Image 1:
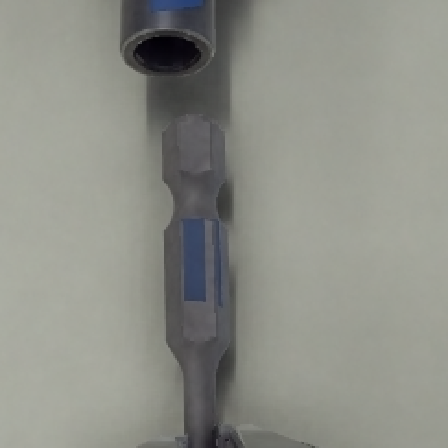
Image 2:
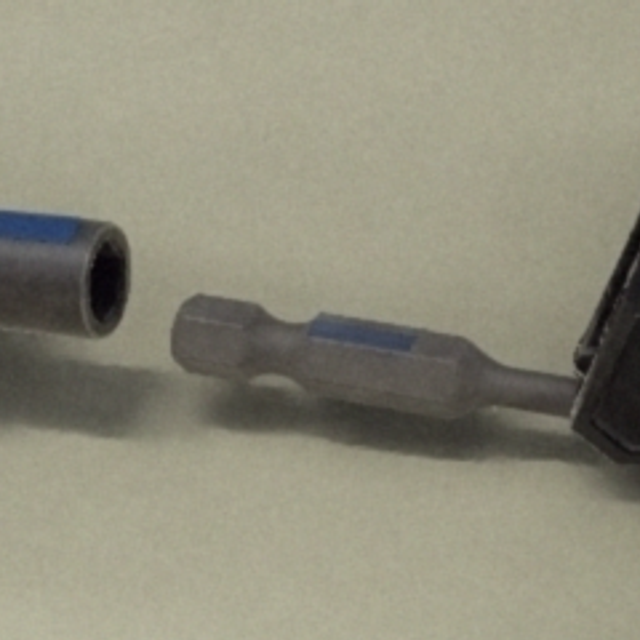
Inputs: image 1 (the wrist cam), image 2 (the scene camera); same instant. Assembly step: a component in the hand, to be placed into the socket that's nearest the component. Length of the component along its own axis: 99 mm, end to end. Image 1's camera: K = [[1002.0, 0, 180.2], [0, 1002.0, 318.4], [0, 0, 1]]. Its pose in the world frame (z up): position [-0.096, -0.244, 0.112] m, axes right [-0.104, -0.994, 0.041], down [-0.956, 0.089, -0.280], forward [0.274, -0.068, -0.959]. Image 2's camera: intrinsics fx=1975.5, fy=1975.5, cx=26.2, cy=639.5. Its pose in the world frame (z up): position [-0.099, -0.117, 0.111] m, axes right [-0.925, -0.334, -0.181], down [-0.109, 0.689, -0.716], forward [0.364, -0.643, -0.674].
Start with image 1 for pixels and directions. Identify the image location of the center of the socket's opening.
(167, 54)

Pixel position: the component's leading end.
(193, 123)

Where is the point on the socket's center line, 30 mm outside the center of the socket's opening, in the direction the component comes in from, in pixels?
(166, 320)

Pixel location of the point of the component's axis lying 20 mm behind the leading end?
(197, 294)

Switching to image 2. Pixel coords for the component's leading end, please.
(180, 331)

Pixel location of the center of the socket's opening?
(108, 281)

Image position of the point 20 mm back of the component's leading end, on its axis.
(397, 368)

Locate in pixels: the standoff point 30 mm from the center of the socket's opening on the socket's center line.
(443, 318)

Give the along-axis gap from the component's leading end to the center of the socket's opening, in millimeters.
4.6

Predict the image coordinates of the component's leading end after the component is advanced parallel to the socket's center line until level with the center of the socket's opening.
(133, 325)

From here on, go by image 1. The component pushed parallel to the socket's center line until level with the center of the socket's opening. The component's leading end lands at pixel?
(192, 87)

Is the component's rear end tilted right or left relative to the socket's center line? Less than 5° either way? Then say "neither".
neither

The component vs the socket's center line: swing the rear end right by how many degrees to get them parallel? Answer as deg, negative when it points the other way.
-1

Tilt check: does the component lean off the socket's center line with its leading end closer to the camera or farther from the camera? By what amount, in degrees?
4° closer

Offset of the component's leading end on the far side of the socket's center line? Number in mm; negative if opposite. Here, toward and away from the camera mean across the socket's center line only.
7.0
